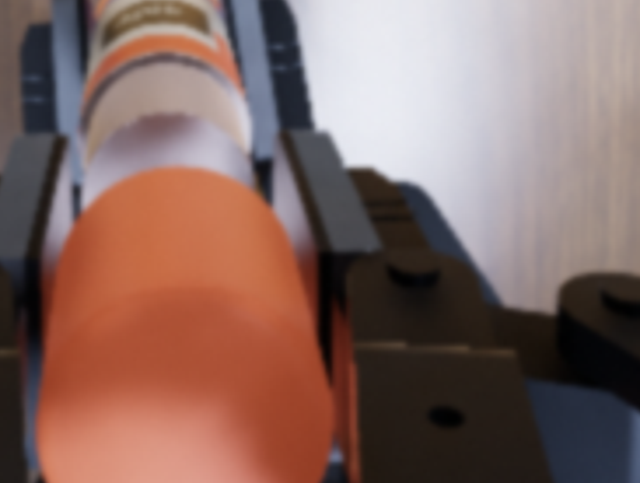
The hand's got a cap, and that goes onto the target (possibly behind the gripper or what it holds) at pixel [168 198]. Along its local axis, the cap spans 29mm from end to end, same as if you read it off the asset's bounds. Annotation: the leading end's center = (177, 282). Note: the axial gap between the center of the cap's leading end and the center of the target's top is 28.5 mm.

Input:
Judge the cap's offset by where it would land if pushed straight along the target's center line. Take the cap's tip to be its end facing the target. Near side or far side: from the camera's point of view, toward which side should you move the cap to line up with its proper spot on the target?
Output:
Far side

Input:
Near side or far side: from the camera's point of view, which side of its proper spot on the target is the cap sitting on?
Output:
Near side

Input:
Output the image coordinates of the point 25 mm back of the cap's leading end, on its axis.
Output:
(184, 410)

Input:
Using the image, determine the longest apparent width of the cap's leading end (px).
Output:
242 px

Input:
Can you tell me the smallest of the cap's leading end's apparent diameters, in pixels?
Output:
230 px

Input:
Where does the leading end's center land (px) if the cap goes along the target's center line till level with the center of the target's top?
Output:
(170, 185)
